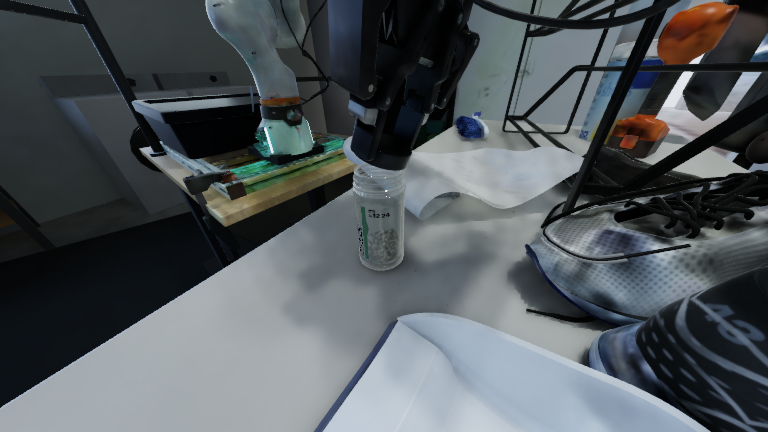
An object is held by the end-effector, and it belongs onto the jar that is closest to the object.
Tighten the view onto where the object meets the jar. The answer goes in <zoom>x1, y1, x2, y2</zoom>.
<zoom>320, 110, 430, 220</zoom>
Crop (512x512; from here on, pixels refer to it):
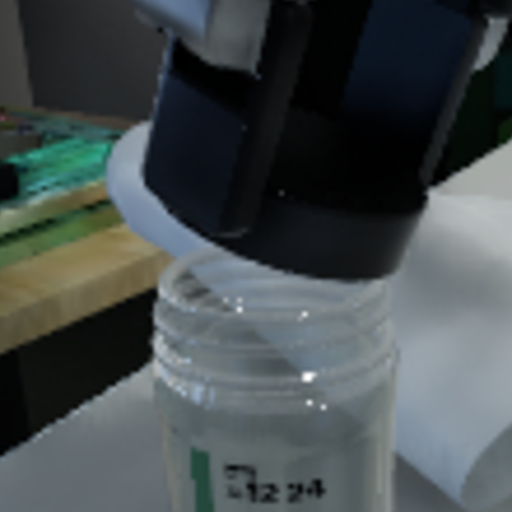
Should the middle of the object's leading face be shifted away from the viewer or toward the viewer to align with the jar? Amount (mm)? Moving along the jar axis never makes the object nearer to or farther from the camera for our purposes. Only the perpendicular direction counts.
Unclear from this view: probably between 12.0 mm toward and 2.0 mm toward. A closer look or another angle would help.
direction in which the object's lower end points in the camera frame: [-0.30, 0.77, 0.56]
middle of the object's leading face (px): (280, 215)
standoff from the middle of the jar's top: 8.8 mm
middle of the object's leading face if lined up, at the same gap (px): (270, 227)
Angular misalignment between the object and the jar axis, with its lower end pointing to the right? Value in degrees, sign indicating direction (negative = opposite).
-19
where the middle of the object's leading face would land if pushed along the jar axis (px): (281, 260)
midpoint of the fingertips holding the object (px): (285, 210)
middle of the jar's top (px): (271, 273)
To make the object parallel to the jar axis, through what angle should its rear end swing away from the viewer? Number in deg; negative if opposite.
5
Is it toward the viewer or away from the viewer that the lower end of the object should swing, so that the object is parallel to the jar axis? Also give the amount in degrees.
5° toward
